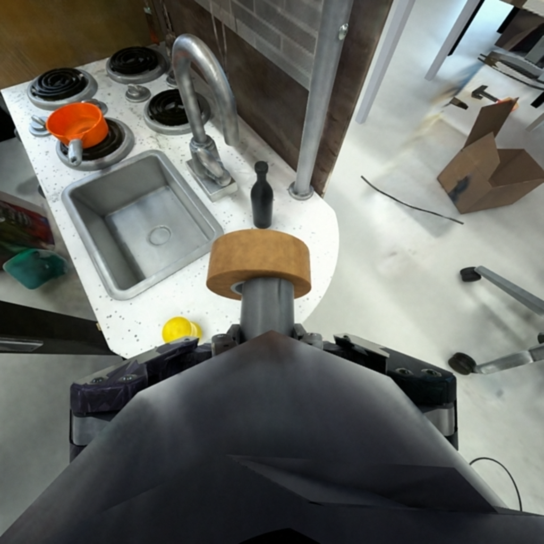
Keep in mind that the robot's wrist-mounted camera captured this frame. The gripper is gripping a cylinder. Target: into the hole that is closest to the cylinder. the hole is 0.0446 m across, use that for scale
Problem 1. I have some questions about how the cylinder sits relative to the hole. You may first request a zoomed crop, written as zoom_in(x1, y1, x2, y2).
zoom_in(210, 230, 350, 370)
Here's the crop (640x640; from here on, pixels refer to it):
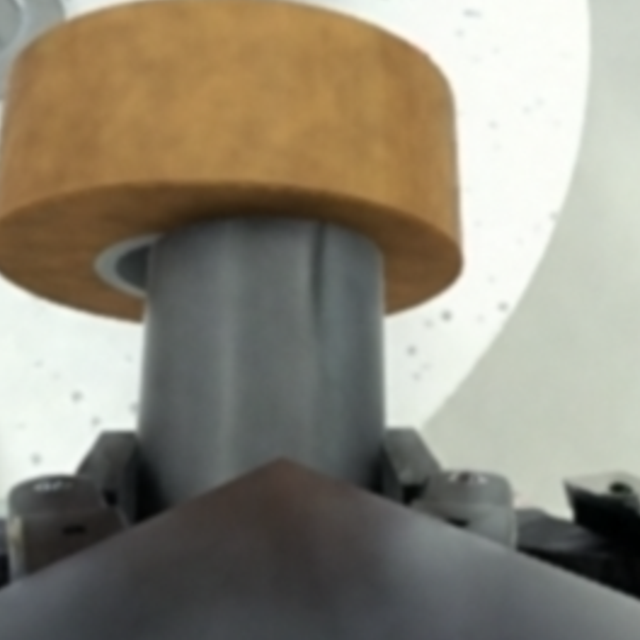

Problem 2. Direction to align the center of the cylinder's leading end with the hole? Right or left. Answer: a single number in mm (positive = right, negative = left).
-7.8

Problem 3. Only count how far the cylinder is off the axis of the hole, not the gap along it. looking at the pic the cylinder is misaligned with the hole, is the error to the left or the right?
to the right

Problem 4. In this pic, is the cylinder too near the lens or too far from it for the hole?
Too near

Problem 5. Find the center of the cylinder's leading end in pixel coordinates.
[266, 256]

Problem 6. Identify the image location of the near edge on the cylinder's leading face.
[270, 214]

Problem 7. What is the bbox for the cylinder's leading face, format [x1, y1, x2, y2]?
[149, 214, 382, 290]

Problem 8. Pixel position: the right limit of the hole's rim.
[335, 277]

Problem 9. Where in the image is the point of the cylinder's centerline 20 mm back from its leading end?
[263, 362]

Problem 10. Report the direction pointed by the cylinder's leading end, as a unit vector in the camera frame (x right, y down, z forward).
[0.01, -0.92, 0.38]

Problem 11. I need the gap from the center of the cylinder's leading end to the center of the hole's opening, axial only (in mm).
1.5 mm

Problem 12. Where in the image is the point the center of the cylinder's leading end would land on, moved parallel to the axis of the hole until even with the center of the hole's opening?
[266, 249]
